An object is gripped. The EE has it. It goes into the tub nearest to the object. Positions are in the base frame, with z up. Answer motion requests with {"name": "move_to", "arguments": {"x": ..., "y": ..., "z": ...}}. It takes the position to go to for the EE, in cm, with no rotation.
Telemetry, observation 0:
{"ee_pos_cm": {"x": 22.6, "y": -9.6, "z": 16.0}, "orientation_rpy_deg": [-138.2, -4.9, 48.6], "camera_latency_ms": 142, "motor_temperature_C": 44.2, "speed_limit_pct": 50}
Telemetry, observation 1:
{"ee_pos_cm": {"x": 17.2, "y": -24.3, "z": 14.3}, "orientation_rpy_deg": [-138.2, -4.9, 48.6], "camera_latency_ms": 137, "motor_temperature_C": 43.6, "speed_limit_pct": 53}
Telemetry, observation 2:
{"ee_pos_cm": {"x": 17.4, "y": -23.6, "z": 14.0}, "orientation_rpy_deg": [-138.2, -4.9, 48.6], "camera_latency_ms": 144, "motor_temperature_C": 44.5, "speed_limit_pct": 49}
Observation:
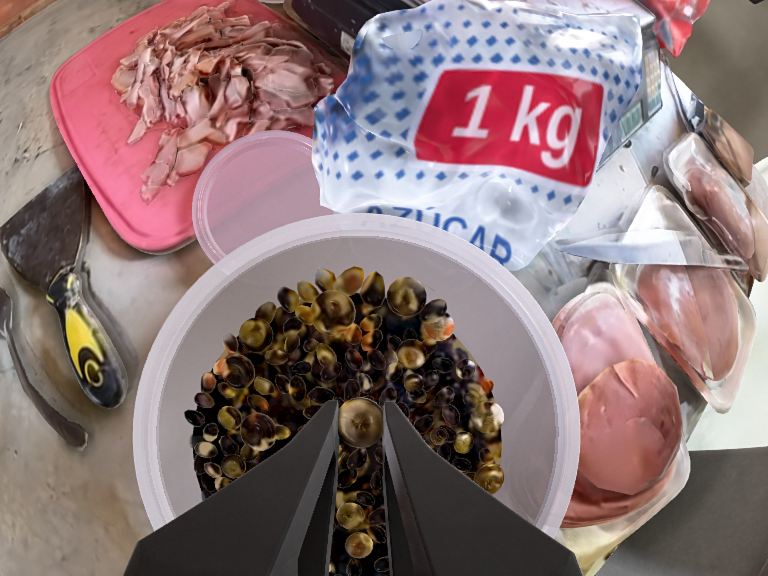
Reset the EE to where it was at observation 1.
{"name": "move_to", "arguments": {"x": 17.2, "y": -24.3, "z": 14.3}}
